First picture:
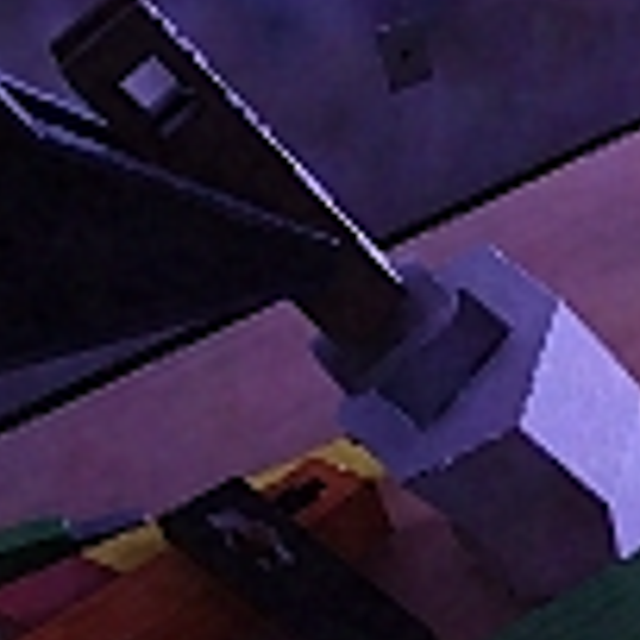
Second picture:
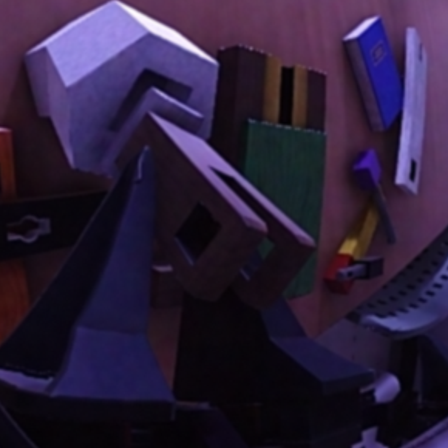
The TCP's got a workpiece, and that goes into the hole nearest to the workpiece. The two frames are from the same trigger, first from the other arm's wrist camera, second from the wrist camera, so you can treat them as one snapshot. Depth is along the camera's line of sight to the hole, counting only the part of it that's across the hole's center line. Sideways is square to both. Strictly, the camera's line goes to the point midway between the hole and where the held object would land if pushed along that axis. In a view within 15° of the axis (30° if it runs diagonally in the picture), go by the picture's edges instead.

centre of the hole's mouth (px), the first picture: (442, 359)
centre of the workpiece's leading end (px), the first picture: (396, 338)
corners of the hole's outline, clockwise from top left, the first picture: (460, 285), (515, 329), (423, 436), (373, 389)
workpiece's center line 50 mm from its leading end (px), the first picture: (225, 162)
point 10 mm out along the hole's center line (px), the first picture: (415, 336)
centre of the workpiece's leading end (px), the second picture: (150, 139)
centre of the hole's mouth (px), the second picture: (147, 117)
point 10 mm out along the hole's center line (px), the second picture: (157, 130)
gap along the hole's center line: 12.3 mm
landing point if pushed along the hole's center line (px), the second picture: (138, 123)
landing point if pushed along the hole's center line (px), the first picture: (429, 366)
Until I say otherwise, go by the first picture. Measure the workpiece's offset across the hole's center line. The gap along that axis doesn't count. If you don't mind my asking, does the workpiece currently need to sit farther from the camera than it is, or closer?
closer
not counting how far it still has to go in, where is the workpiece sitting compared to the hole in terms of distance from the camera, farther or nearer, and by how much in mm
farther, 2.2 mm
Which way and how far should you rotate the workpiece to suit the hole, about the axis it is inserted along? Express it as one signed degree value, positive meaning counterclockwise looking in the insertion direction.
+5.9°
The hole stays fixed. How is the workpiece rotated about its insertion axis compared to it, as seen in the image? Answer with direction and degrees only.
clockwise 5.9 degrees
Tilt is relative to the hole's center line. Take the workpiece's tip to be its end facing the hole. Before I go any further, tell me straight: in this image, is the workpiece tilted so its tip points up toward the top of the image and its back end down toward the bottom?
No
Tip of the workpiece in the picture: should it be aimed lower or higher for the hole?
higher
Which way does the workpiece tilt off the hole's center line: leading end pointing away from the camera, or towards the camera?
towards
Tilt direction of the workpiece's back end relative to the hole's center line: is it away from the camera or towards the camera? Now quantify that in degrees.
away, 11.2 degrees
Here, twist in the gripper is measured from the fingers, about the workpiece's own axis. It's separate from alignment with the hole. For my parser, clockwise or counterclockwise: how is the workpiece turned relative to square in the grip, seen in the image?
clockwise
